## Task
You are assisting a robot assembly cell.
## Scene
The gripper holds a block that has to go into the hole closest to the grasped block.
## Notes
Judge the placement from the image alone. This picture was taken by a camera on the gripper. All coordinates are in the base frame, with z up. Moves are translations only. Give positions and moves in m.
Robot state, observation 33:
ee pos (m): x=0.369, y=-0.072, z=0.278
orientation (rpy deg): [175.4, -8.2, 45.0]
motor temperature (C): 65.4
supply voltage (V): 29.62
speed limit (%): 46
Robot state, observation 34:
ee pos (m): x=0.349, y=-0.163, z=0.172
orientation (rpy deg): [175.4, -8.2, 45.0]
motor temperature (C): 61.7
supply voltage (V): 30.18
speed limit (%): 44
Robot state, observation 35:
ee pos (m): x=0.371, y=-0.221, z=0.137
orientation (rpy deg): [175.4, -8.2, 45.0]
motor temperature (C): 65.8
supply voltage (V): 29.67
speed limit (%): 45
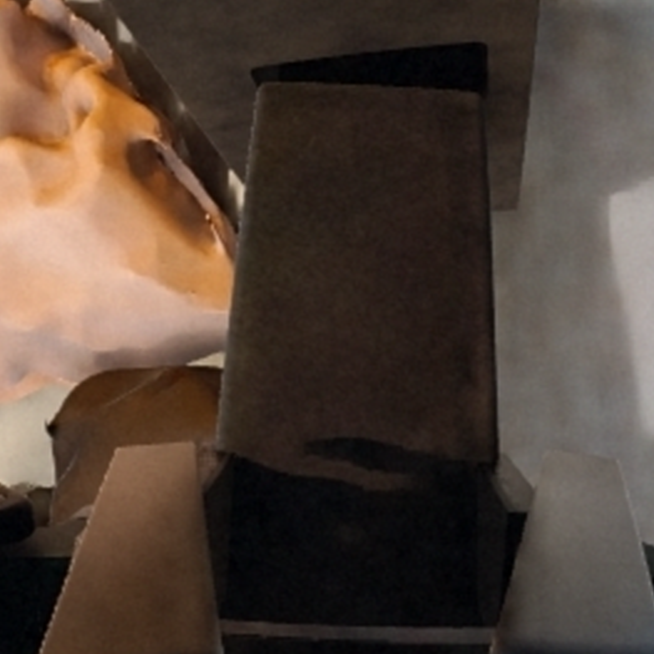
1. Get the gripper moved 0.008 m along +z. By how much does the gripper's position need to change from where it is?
x=0.000, y=0.000, z=0.008
